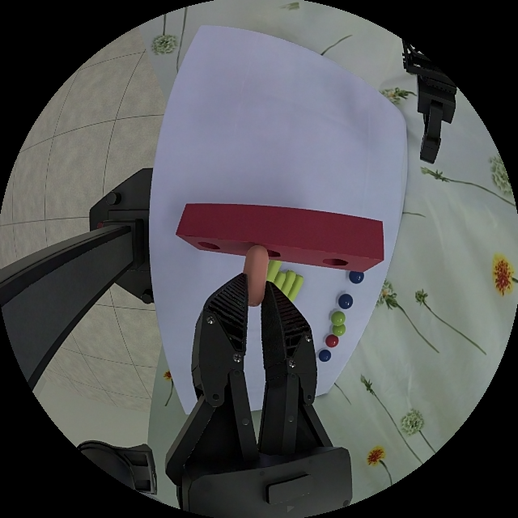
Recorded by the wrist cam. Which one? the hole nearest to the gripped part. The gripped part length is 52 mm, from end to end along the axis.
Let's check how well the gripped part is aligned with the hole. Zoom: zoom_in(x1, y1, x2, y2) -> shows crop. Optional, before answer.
zoom_in(210, 220, 320, 330)
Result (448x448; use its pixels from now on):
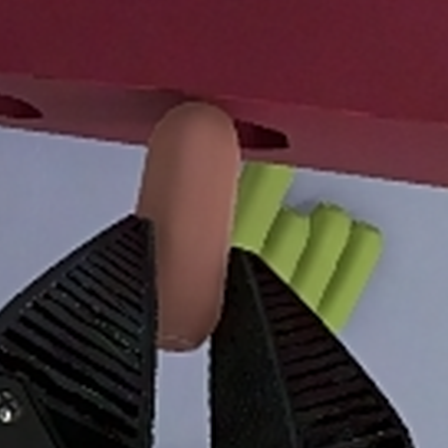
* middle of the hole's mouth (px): x=237, y=134
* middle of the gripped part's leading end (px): x=200, y=118
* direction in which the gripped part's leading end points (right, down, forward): [0.13, -0.85, 0.50]
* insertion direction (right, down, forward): [0.19, -0.96, 0.22]
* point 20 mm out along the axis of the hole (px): x=223, y=214
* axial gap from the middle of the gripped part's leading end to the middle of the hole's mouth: 2 mm
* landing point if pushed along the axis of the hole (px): x=202, y=110
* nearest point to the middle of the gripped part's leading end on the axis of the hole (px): x=236, y=142
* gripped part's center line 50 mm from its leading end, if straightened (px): x=156, y=340
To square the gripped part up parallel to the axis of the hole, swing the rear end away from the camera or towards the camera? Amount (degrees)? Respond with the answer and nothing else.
away, 17°
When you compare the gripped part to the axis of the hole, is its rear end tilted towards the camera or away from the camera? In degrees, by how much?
towards, 17°
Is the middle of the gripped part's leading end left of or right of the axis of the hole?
left
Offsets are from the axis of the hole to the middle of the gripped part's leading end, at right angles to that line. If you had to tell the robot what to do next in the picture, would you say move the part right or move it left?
I'd say move it right.
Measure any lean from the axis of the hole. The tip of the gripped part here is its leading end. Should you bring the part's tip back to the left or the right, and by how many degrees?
The right, 2°
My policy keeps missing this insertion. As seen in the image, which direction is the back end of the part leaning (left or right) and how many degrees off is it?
Right, 2 degrees
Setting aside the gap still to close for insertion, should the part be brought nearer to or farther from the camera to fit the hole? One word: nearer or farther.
farther
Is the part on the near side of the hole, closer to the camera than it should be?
Yes
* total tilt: 17°
